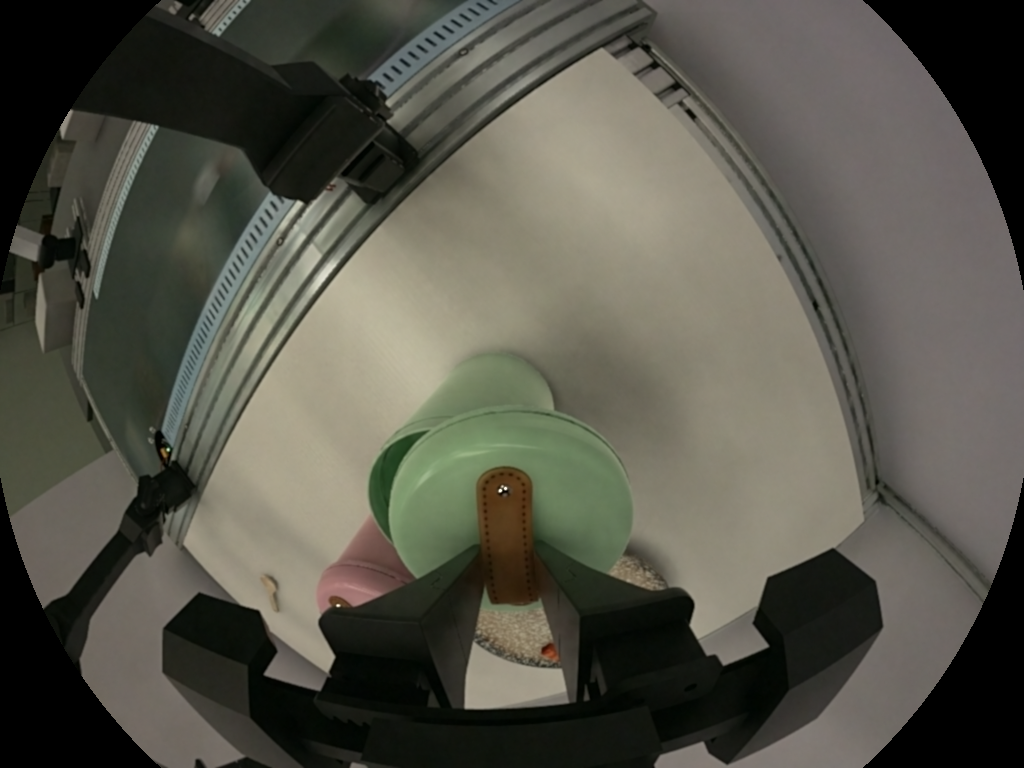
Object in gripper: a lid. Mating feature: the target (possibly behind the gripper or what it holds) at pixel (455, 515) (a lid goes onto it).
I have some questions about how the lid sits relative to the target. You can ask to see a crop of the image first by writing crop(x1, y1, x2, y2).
crop(270, 208, 830, 768)
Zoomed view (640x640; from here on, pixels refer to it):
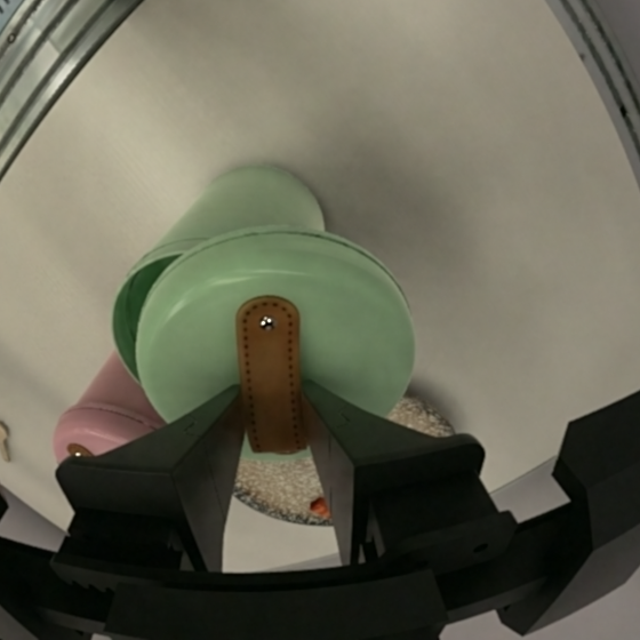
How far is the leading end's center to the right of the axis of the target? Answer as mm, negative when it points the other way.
27.0
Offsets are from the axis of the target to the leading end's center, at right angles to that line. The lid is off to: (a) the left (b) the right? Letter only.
b
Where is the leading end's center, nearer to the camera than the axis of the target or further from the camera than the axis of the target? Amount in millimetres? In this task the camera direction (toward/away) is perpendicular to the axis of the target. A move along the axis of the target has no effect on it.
Nearer, 21.2 mm
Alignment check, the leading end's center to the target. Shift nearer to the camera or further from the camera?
Further
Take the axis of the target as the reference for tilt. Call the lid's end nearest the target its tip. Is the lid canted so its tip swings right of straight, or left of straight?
Left
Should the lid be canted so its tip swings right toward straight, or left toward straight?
Right
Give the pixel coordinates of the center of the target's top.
(211, 350)
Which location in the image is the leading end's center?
(276, 350)
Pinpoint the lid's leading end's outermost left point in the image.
(140, 322)
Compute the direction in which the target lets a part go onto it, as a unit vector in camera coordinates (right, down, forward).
[0.09, -0.30, 0.95]
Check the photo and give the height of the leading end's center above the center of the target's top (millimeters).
13.8 mm
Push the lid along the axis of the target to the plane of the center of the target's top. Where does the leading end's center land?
(279, 331)
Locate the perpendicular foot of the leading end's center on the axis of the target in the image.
(204, 369)
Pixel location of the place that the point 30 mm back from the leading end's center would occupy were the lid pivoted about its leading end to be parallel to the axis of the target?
(268, 401)
